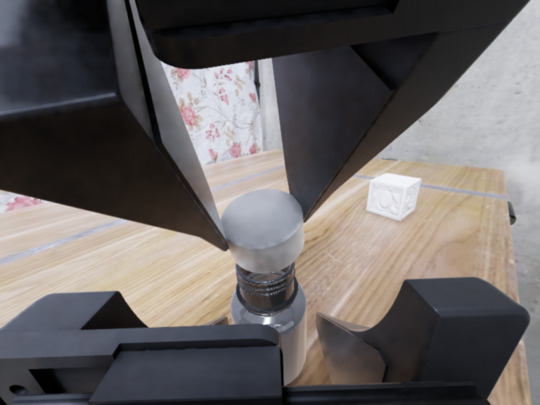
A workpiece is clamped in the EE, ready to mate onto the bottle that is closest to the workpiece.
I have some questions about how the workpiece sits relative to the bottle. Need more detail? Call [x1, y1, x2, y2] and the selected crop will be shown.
[200, 190, 340, 330]
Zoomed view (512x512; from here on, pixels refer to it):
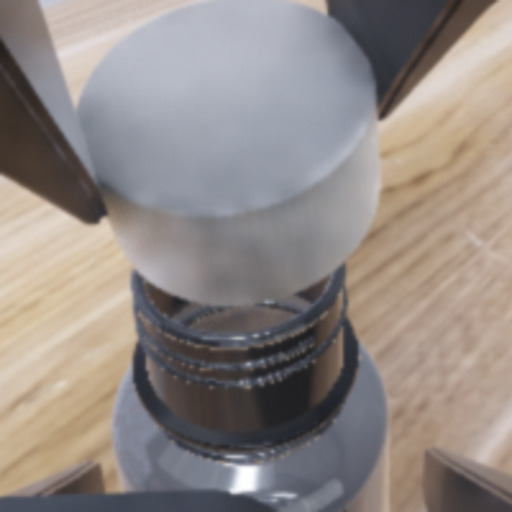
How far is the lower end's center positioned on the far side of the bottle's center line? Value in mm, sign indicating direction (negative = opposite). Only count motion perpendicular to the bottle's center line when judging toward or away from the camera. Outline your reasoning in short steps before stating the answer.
Lower end at (244, 183), bottle at (237, 260)
Gap along the axis ≈ 17.8 mm
Pushed straight on, it lands at (252, 286)
Its miss has a component of 26.8 px to the near side
Scale that way ≈ 4.39 px/mm
Offset = 26.8 / 4.39 = 6.1 mm
=> -6.1
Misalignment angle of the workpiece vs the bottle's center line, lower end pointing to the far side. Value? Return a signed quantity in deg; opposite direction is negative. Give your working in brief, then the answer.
If it were straight, the workpiece would be seen about 57° from end-on
It's seen about 39° from end-on
Its tail end leans 57 - 39 = 18° to the near side, so its lower end points to the far side
=> 18
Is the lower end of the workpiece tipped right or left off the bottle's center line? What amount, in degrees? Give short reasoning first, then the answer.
Lower end at (244, 183)
10 mm back along its center line: (233, 134)
If it were straight, that would be at (239, 118)
The difference has a component of 7.2 px left
At about 7.63 px/mm, that's 7.2 / 7.63 = 0.9 mm
Its tail end leans asin(0.9 / 10) = 5° that way, so its lower end points right
=> 5° right
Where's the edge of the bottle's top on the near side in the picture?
(243, 340)
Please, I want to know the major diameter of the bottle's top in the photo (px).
216
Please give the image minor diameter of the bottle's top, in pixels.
140
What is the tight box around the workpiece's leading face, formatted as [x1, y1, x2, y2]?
[111, 87, 380, 307]
